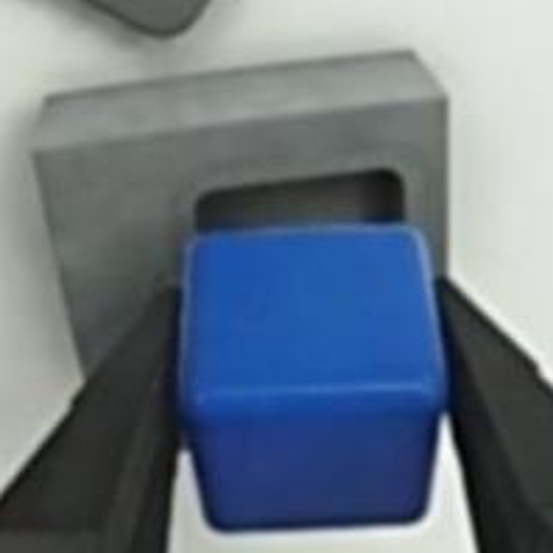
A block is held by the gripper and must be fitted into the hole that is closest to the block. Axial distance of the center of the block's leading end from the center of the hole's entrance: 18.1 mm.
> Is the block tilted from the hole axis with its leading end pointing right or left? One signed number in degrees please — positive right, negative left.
9

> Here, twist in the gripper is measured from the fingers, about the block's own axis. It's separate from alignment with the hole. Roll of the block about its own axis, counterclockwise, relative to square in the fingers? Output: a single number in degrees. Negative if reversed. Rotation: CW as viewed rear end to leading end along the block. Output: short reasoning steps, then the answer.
Across its leading end, its midline runs from [202, 304] to [410, 295]
Square in the fingers, that would run from [203, 306] to [410, 293]
So it's rolled about 2° clockwise
Answer: -2

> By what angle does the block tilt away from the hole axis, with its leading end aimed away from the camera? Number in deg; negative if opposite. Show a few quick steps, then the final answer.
Leading end at [306, 299]
30 mm back along its center line: [313, 430]
If it were straight, that would be at [333, 395]
The difference has a component of 33.0 px farther from the camera
At about 4.76 px/mm, that's 33.0 / 4.76 = 6.9 mm
Its rear end leans asin(6.9 / 30) = 13° that way, so its leading end points closer to the camera
Answer: -13

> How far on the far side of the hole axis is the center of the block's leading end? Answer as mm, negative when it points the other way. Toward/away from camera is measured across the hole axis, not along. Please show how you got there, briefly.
Leading end at [306, 299], hole at [305, 270]
Gap along the axis ≈ 18.1 mm
Pushed straight in, it lands at [293, 253]
Its miss has a component of 20.1 px closer to the camera
Scale that way ≈ 4.29 px/mm
Offset = 20.1 / 4.29 = 4.7 mm
Answer: -4.7
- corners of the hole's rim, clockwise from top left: [190, 192], [404, 165], [407, 341], [215, 368]
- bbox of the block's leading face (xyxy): [192, 219, 416, 370]
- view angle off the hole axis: 31 degrees
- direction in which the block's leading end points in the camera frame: [-0.05, -0.78, 0.63]
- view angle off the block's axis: 47 degrees
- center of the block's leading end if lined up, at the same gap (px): [319, 318]
